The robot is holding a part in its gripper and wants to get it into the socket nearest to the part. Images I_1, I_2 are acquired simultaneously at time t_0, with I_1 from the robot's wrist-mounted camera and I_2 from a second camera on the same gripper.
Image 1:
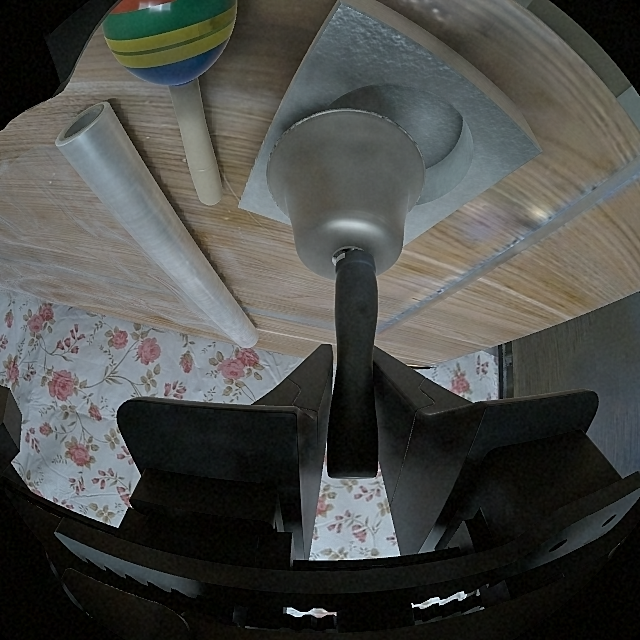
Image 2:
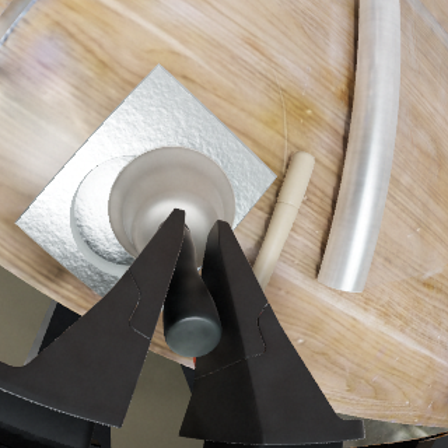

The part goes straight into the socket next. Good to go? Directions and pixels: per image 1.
No. Tilt the part's back end 6° left and 8° farther from the camera, pivoting on its leading end. Move the part 21.5 mm right and 10.4 mm closer to the camera. Then push it straight in.
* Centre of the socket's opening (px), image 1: [392, 154]
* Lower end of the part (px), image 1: [346, 179]
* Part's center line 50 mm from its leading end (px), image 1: [350, 257]
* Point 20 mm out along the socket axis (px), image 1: [393, 183]
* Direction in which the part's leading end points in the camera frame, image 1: [0.03, -0.88, 0.48]
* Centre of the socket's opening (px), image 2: [132, 218]
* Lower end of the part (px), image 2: [172, 209]
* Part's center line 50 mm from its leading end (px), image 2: [176, 236]
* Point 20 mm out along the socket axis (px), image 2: [134, 223]
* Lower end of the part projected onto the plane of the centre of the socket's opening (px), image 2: [169, 207]
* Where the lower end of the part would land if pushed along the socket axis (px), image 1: [347, 168]
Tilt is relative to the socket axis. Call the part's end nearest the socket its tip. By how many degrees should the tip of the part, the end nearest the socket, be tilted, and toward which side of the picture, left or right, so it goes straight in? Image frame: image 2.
7° to the left
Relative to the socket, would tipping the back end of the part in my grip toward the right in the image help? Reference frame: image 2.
Yes
